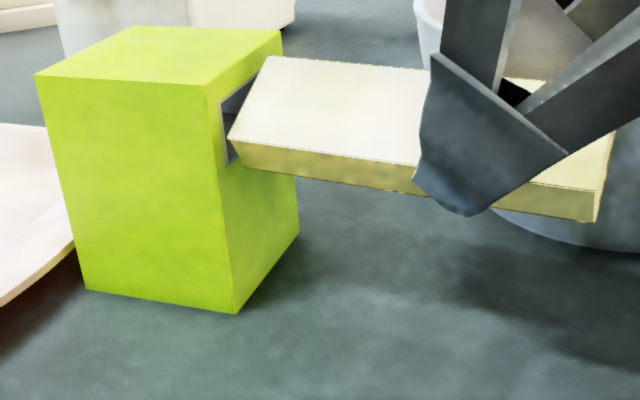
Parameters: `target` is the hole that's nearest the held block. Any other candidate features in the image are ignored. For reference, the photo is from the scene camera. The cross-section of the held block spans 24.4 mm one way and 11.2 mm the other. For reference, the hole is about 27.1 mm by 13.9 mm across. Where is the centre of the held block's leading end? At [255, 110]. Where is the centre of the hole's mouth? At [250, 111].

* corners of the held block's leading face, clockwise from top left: [267, 54], [282, 86], [243, 168], [225, 138]
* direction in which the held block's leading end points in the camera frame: [-0.90, -0.16, 0.40]
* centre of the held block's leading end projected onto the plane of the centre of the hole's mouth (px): [242, 109]
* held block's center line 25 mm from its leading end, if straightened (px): [359, 118]

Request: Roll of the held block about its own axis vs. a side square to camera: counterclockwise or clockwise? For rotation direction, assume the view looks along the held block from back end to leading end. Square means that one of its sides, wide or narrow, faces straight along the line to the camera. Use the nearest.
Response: clockwise

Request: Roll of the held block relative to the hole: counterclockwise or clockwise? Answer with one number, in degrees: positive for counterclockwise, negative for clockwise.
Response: +30

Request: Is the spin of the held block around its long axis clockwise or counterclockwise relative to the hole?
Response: counterclockwise

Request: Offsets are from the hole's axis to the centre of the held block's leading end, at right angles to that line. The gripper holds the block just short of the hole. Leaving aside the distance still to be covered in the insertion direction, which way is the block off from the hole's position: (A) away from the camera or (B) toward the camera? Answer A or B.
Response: B

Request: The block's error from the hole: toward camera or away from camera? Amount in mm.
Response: Toward camera, 5 mm.

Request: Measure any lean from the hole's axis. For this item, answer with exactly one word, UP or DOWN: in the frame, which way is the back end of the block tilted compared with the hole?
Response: DOWN

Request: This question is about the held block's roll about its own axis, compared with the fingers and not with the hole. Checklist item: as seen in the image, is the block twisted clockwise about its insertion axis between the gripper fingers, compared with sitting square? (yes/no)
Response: No

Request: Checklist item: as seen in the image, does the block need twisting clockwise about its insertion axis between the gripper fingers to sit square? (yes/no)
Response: Yes

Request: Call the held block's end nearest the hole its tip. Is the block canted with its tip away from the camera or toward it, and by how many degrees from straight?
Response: Tip away from the camera, 4°

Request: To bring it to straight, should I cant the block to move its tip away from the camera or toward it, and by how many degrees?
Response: Tip toward the camera, 4°
